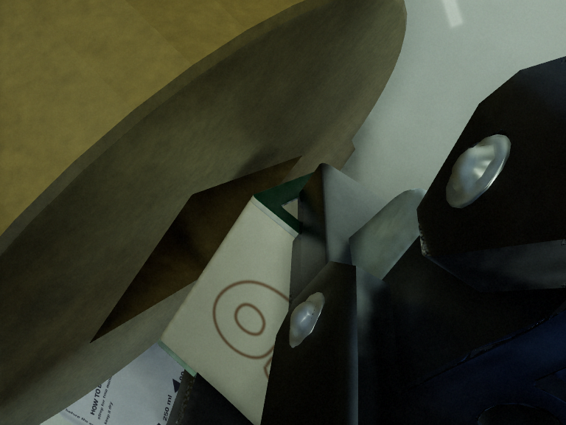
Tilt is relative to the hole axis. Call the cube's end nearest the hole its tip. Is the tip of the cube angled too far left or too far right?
Too far left
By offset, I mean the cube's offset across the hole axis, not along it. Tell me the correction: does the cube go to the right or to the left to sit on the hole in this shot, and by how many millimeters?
To the left, 4 millimeters
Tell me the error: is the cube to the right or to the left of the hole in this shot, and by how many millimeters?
To the right, 4 millimeters
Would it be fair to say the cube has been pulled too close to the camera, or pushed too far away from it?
pushed
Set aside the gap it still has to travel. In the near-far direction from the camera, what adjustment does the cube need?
Move it nearer the camera.
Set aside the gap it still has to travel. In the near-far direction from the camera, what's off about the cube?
It's too far from the camera.
